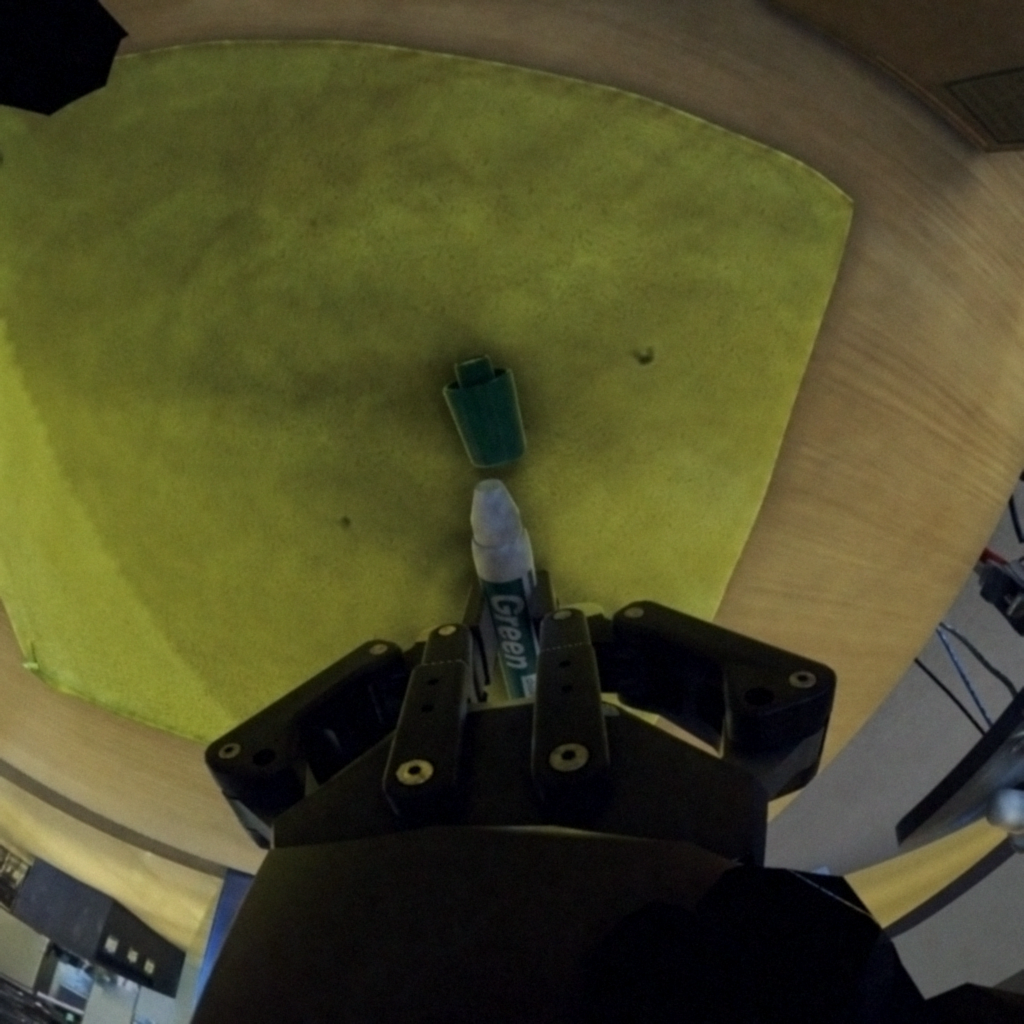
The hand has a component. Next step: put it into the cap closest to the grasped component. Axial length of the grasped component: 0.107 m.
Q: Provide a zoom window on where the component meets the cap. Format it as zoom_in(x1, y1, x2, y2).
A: zoom_in(380, 410, 590, 620)
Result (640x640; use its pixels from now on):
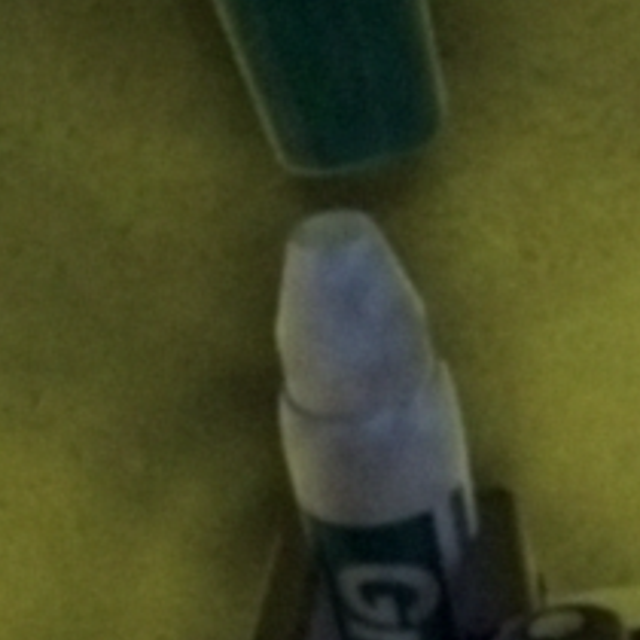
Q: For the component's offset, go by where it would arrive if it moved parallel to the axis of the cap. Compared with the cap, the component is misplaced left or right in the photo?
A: Left
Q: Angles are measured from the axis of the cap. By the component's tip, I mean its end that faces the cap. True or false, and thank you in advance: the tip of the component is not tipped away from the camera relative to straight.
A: True
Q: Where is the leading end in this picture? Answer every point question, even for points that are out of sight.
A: (331, 229)
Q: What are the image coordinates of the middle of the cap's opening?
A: (363, 137)
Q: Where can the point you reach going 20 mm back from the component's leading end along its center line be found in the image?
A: (367, 408)
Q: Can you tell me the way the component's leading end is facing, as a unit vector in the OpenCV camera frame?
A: [-0.16, -0.86, -0.48]
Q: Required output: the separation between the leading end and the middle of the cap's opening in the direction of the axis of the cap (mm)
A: 7.2
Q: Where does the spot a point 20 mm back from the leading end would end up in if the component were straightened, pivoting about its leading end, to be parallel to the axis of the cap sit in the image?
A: (386, 406)
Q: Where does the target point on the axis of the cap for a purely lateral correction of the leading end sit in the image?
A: (383, 206)
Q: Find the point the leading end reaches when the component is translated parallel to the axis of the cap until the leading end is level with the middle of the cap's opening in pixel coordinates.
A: (309, 160)
